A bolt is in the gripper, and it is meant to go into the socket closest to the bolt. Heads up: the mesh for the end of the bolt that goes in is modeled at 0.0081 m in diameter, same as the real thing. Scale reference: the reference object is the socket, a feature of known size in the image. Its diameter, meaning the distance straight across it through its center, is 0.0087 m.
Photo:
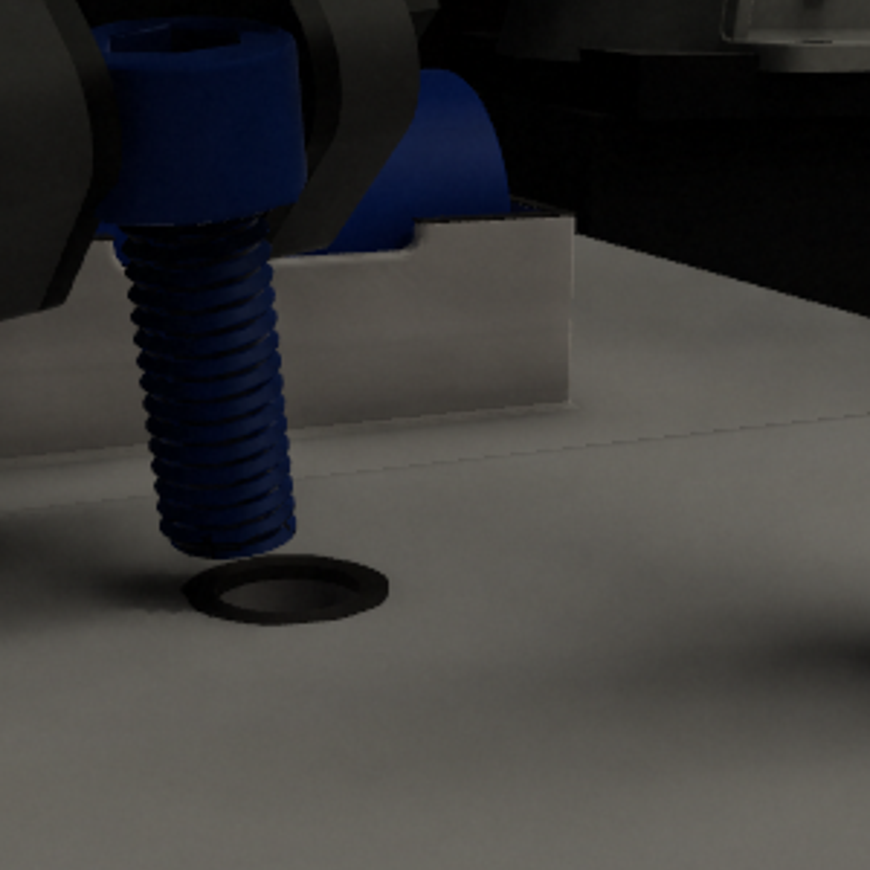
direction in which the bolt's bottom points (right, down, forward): [0.02, 0.86, 0.52]
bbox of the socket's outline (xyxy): [215, 565, 359, 612]
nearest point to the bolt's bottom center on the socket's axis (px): (285,528)

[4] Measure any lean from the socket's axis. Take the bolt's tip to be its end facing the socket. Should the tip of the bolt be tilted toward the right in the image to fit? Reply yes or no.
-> no
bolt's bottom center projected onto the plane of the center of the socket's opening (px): (231,589)
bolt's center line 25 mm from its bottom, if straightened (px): (209,94)
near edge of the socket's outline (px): (289,612)
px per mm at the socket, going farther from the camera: 5.3
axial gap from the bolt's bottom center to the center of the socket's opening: 4 mm
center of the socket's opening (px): (287,587)
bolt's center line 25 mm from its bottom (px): (180,105)

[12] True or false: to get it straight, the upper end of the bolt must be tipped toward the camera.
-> False

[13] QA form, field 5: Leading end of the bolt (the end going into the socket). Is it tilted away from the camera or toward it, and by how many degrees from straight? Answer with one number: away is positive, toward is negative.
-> 9°
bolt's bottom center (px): (229,530)
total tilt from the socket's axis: 9°
